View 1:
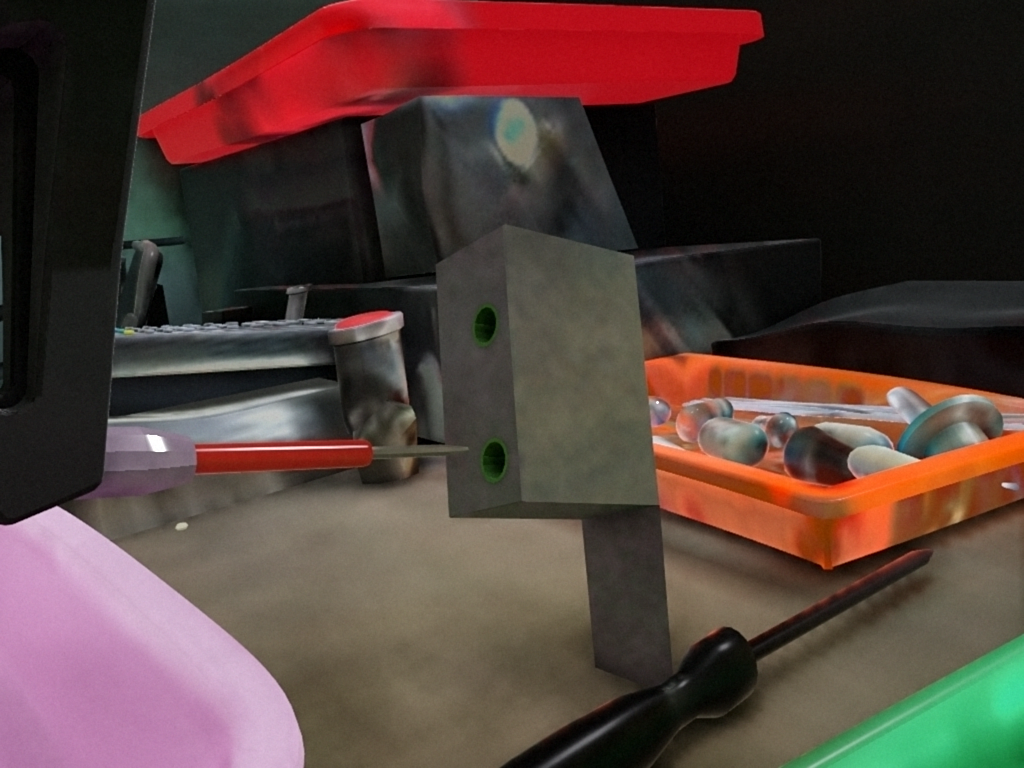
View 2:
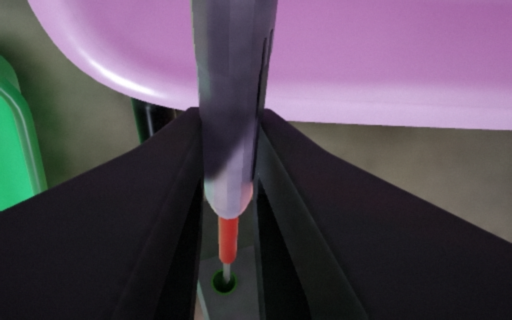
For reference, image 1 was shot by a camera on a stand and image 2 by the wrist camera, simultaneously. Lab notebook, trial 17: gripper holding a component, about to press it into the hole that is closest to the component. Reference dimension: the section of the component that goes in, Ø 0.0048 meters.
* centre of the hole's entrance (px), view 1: (493, 460)
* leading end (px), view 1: (467, 449)
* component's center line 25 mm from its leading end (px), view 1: (351, 453)
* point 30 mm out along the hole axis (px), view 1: (357, 452)
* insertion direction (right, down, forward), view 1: [0.79, 0.09, 0.61]
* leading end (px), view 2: (226, 282)
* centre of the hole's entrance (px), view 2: (224, 281)
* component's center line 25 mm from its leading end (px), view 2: (227, 252)
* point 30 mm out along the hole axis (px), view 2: (226, 254)
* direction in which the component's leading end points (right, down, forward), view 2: [-0.05, 0.52, 0.85]
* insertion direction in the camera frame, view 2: [-0.07, 0.45, 0.89]
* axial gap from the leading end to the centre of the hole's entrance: 6.1 mm
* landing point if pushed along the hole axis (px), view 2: (226, 286)
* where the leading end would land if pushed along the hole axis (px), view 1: (492, 451)
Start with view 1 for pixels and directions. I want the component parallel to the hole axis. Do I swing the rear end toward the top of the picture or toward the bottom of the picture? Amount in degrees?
up, 5°
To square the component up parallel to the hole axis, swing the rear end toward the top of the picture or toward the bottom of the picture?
up
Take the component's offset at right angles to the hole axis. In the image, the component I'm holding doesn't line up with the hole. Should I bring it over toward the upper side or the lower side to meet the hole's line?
lower
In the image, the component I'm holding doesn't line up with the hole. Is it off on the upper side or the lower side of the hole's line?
upper
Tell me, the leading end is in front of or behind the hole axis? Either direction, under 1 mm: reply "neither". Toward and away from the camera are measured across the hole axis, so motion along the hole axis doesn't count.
neither
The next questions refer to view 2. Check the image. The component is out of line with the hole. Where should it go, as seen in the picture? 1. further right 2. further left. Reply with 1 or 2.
2
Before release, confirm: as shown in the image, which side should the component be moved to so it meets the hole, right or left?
Left
